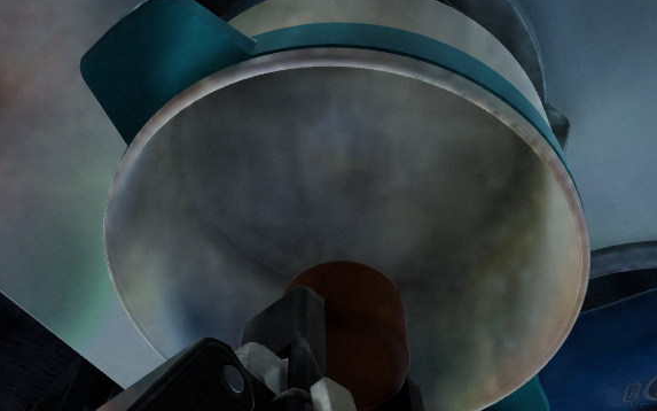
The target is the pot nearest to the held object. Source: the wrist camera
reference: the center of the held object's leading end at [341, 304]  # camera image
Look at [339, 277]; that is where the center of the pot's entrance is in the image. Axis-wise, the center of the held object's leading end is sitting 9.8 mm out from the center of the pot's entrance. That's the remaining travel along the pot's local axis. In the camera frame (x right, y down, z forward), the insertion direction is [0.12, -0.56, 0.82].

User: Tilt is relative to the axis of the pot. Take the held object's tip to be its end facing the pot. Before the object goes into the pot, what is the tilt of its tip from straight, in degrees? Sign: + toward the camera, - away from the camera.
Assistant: -3°
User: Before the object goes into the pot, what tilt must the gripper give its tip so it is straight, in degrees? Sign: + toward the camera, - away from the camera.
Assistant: +3°
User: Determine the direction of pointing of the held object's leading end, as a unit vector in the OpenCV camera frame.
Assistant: [0.04, -0.51, 0.86]
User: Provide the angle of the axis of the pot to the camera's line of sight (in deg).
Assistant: 41
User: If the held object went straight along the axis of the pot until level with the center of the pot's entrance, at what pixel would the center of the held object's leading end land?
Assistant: [344, 278]
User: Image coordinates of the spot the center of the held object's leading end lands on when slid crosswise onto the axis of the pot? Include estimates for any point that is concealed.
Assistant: [335, 303]
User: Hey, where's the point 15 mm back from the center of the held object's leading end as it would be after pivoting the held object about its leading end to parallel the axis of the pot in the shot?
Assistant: [336, 348]
